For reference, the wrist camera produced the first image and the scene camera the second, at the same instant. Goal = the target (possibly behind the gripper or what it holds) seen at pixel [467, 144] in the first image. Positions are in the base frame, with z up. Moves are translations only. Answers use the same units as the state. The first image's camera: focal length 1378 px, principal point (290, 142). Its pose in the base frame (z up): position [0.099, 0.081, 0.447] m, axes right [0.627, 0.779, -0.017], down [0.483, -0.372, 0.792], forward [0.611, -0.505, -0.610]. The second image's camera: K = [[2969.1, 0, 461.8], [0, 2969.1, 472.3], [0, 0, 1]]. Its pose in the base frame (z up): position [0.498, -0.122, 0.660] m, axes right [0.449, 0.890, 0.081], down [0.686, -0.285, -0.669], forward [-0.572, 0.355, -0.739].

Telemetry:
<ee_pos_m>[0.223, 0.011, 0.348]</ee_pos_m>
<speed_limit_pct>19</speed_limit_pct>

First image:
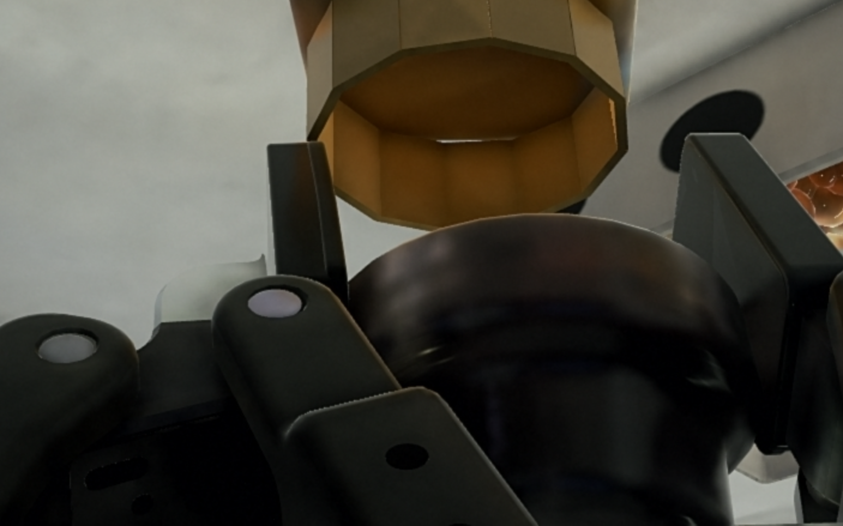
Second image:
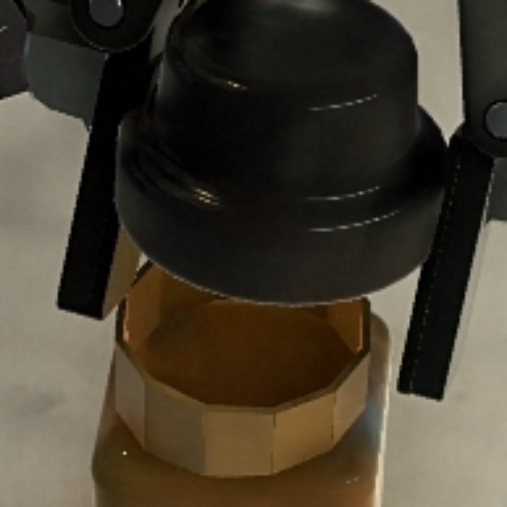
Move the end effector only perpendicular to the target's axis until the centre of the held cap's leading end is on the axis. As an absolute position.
[0.218, 0.009, 0.348]
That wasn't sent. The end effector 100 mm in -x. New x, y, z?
[0.123, 0.011, 0.348]
